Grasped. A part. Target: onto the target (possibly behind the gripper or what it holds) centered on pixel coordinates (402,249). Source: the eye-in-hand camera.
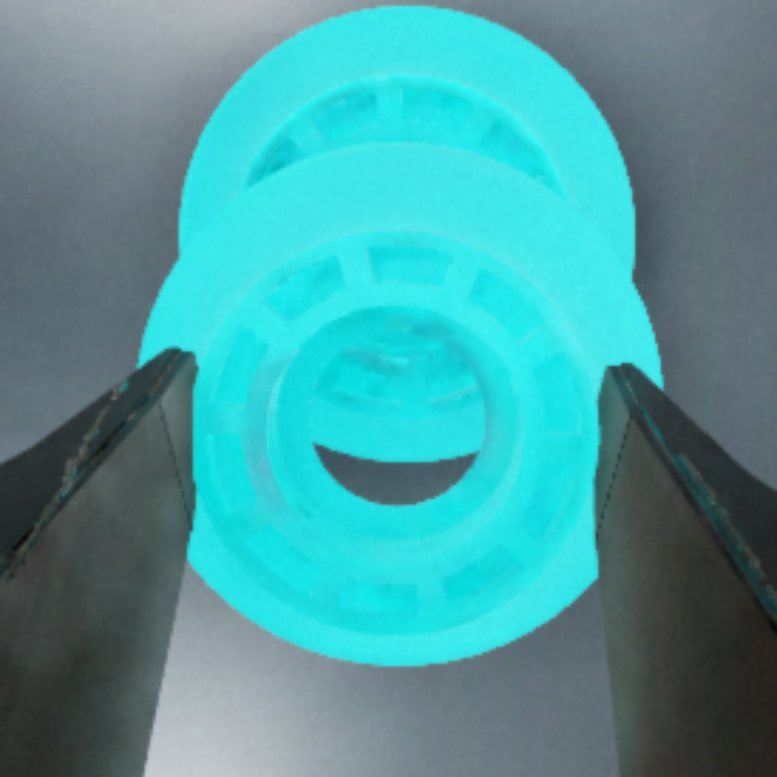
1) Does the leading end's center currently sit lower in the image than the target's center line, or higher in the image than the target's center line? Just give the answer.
lower
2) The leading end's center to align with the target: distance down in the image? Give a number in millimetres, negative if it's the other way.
-18.5
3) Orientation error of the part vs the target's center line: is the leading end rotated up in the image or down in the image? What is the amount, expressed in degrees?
down, 3°
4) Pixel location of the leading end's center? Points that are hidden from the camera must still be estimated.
(399, 405)
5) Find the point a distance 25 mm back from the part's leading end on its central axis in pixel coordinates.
(394, 434)
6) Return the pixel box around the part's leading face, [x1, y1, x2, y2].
[138, 142, 661, 662]
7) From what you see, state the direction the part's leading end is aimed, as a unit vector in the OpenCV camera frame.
[0.00, -0.08, 1.00]
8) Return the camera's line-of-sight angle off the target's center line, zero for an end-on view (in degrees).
4°
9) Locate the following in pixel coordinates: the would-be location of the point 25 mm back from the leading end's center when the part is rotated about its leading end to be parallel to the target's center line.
(392, 447)
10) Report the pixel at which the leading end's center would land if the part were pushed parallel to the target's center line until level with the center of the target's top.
(400, 400)
